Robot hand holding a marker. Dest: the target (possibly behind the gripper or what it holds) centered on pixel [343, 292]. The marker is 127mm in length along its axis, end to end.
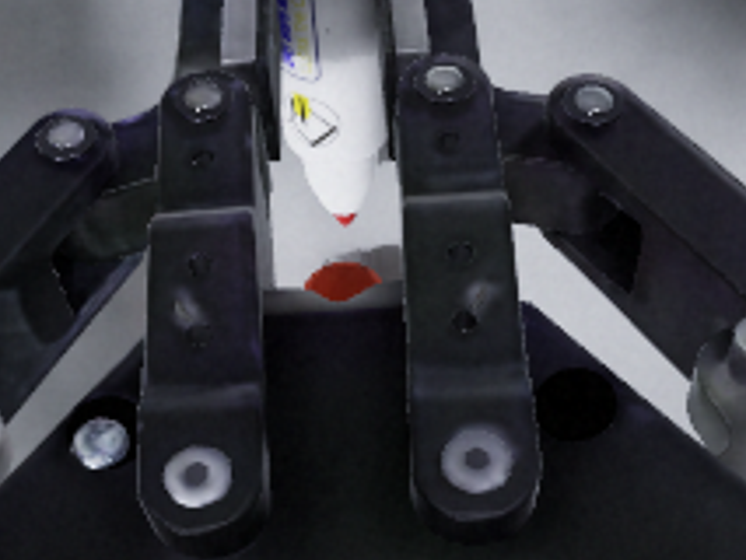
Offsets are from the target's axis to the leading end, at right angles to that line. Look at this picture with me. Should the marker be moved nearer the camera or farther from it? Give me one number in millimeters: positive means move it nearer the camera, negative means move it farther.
-2 mm
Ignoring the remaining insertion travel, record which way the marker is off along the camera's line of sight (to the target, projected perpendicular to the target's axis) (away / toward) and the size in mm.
Toward, 2 mm
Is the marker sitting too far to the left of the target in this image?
No
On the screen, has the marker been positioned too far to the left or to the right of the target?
It has been positioned too far to the right.
